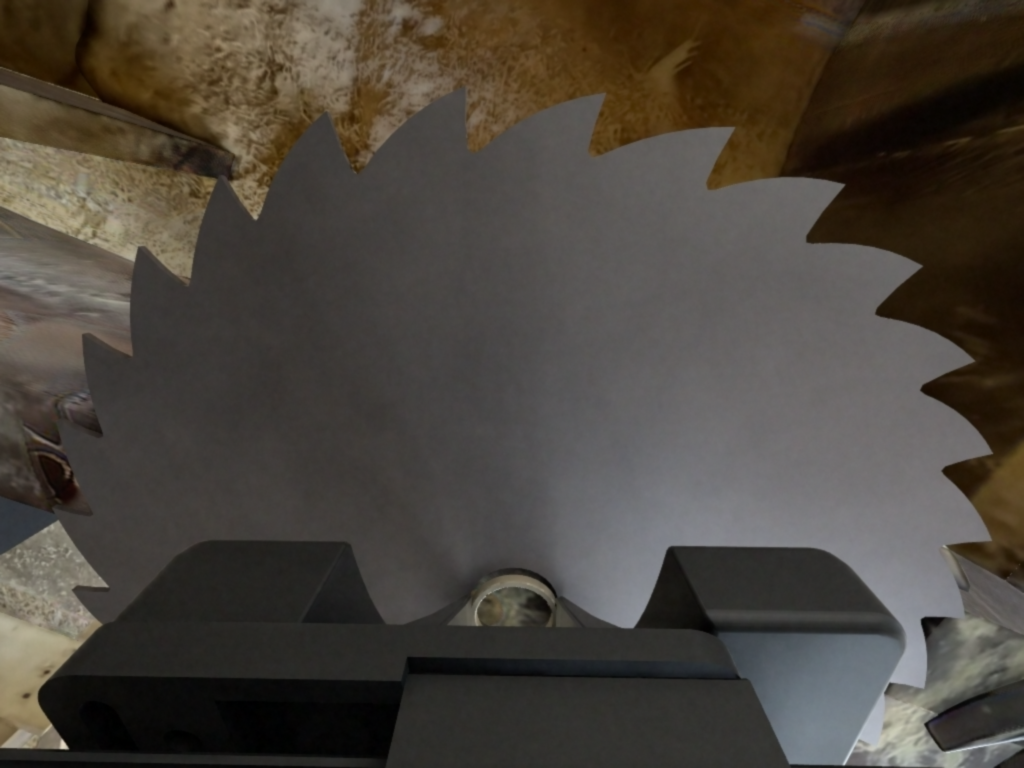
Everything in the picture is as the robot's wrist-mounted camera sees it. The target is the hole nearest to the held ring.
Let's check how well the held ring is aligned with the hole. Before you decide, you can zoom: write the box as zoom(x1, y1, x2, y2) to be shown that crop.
zoom(390, 520, 580, 710)
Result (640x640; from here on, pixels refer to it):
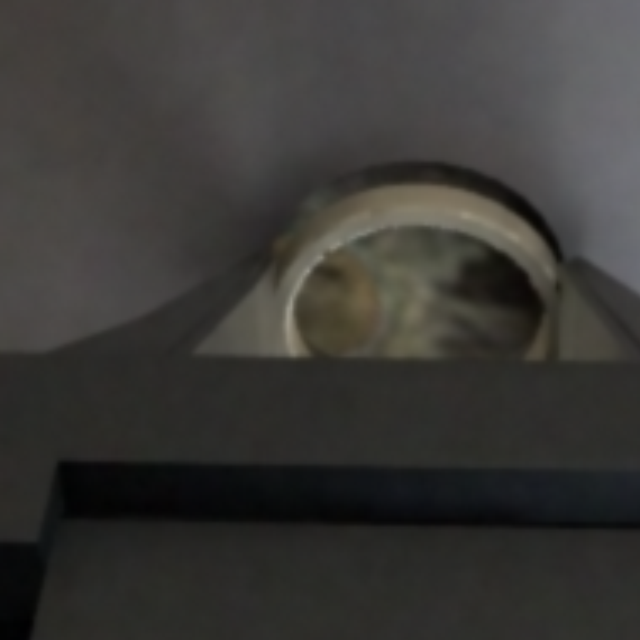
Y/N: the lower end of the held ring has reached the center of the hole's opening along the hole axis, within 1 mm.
Yes
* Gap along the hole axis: 0.7 mm
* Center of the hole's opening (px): (417, 283)
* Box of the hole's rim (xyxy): [268, 161, 565, 397]
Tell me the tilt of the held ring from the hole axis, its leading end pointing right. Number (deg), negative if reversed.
0
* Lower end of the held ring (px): (417, 304)
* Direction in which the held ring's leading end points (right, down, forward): [0.02, -0.31, 0.95]
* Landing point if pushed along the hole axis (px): (417, 298)
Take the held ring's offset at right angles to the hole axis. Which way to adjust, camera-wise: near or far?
Near.
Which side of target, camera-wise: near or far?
Far.
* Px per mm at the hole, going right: 9.8
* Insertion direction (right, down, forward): [0.01, -0.31, 0.95]
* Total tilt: 0°
